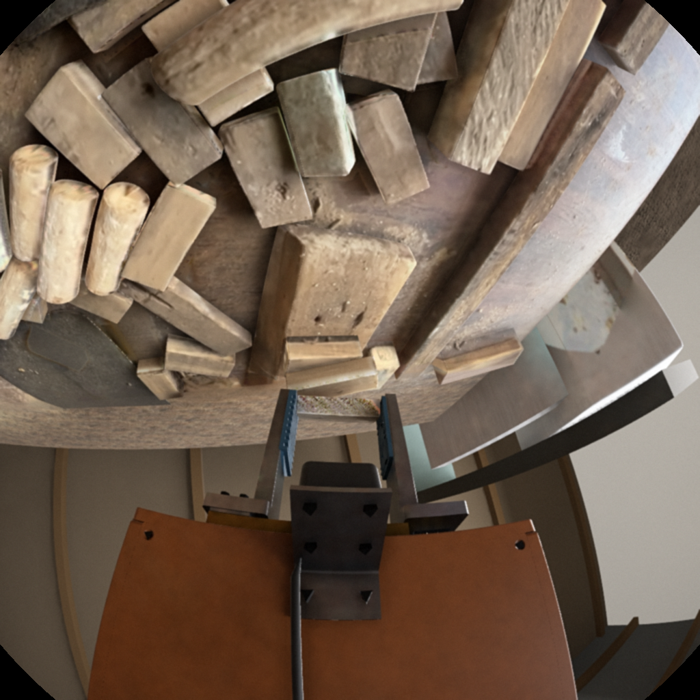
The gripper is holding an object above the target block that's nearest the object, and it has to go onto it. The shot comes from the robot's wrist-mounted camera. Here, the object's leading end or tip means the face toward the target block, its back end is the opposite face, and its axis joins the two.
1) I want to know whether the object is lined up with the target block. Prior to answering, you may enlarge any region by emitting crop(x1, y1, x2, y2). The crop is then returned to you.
crop(260, 310, 420, 470)
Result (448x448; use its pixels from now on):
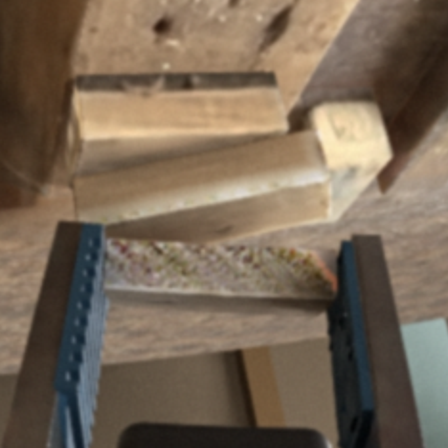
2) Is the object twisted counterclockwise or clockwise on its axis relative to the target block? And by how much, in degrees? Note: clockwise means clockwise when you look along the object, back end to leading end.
clockwise, 7 degrees
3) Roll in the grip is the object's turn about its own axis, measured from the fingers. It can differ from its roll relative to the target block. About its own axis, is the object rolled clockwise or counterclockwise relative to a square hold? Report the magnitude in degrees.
counterclockwise, 1 degree
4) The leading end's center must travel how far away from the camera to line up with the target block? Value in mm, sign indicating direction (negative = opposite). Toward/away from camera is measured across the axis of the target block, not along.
1
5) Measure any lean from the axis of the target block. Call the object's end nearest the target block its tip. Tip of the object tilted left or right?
Right
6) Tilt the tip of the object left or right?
Left
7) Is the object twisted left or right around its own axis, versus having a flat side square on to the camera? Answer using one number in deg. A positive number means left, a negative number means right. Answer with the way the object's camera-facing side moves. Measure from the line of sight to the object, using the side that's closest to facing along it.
0
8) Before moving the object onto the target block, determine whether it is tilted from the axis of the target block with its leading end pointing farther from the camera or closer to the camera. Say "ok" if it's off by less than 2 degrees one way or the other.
closer
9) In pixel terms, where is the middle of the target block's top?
[210, 225]
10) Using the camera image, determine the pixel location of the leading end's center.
[217, 255]
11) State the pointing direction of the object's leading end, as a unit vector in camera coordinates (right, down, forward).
[0.04, -0.93, 0.37]
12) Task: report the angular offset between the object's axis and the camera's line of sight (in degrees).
78 degrees
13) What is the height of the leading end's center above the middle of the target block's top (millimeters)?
7 mm
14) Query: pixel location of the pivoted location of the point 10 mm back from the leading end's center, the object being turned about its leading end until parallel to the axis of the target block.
[225, 299]
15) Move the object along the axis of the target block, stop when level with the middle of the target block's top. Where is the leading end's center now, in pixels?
[210, 223]
